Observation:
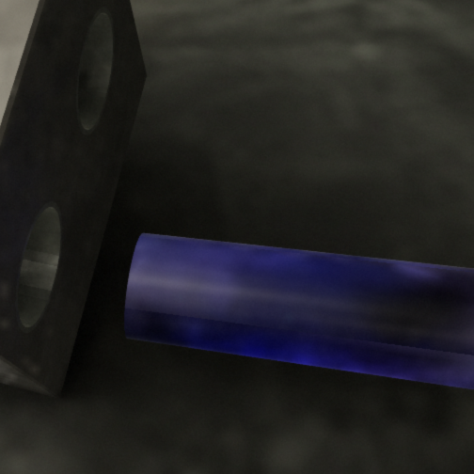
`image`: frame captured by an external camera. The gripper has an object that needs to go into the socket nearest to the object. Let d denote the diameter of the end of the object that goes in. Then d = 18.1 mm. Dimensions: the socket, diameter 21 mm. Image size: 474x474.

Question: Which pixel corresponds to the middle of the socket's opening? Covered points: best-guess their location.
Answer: (40, 267)
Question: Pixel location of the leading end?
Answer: (133, 285)
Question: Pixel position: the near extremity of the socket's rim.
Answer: (21, 263)
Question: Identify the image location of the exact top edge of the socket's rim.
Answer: (53, 207)
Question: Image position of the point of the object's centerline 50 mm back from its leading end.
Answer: (473, 321)
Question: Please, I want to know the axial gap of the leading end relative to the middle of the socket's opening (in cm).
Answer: 1.63 cm
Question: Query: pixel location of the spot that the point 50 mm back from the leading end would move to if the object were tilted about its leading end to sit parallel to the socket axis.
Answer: (470, 357)
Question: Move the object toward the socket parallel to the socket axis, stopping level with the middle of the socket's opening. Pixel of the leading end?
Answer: (40, 265)
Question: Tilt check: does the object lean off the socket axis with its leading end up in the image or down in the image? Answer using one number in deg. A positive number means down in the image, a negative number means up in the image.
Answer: +6
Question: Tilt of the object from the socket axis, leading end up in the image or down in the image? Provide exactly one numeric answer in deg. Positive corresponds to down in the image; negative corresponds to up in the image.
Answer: +6
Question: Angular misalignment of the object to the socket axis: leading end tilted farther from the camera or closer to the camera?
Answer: Closer
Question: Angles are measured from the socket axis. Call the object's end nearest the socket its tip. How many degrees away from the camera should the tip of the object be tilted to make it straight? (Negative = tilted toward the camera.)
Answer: 2°
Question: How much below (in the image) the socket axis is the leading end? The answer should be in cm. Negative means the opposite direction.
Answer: -0.03
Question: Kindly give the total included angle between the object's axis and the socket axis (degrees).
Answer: 6 deg
